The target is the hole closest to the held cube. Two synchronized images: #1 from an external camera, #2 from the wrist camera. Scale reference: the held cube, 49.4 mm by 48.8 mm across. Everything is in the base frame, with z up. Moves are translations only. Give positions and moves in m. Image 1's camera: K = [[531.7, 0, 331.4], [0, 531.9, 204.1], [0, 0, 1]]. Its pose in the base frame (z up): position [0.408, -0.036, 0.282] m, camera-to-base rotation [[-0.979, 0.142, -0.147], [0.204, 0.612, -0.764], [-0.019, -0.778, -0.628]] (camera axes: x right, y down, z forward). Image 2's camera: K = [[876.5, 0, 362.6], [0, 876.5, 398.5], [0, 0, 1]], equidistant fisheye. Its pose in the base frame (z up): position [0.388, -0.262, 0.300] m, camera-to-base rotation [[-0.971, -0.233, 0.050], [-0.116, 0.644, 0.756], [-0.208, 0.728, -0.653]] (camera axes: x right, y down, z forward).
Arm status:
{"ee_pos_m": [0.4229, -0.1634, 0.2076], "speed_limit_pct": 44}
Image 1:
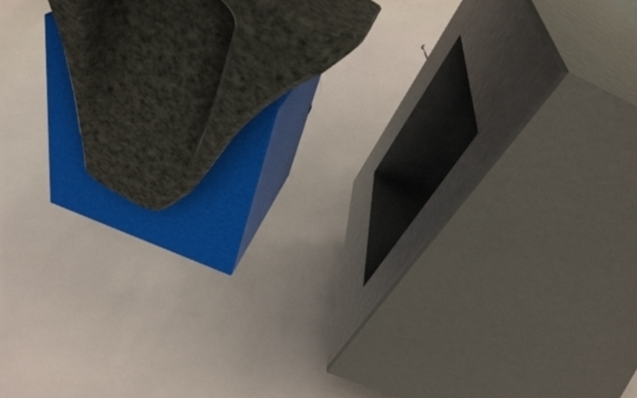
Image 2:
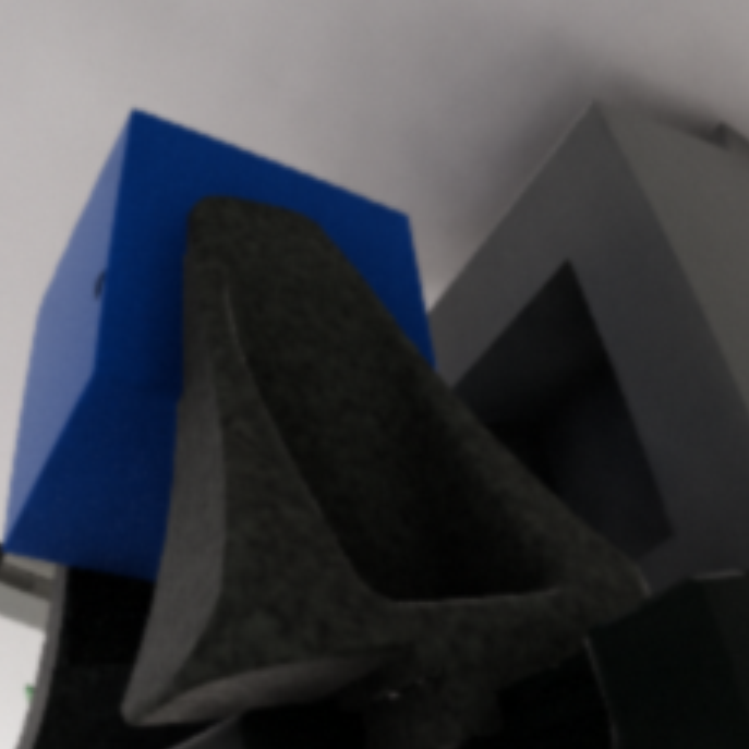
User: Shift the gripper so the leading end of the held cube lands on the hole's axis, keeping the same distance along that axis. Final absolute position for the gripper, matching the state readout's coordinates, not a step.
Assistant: [0.4171, -0.1666, 0.2173]
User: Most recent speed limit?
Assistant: 44%
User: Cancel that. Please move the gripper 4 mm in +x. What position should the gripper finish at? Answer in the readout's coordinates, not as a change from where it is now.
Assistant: [0.4269, -0.1634, 0.2076]
